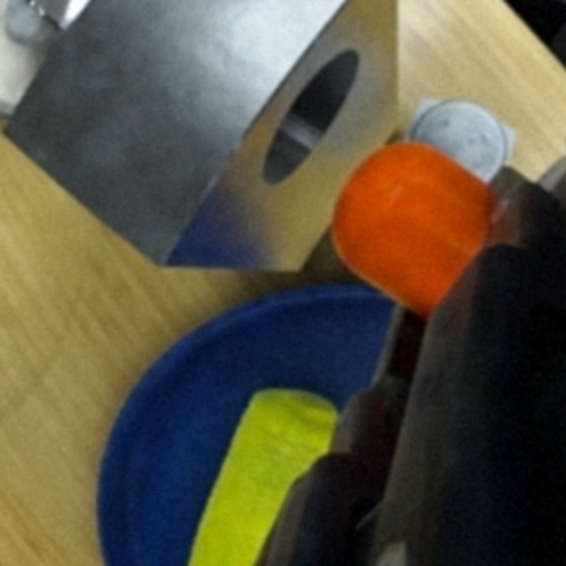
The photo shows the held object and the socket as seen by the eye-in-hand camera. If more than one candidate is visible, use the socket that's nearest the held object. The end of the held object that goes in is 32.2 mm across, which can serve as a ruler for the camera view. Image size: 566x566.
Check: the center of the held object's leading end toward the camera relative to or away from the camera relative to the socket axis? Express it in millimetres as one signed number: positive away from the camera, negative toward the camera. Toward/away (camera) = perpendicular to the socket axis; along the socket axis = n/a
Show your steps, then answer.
Leading end at (348, 179), socket at (312, 118)
Gap along the axis ≈ 15.2 mm
Pushed straight in, it lands at (293, 142)
Its miss has a component of 2.6 px toward the camera
Scale that way ≈ 1.23 px/mm
Offset = 2.6 / 1.23 = 2.1 mm
=> -2.1
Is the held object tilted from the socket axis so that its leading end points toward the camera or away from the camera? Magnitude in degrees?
2 degrees toward
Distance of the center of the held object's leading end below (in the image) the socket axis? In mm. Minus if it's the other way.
6.8
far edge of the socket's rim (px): (327, 130)
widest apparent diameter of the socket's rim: 161 px
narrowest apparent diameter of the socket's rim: 44 px
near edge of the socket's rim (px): (292, 102)
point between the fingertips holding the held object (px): (481, 261)
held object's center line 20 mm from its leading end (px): (424, 230)
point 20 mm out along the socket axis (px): (385, 166)
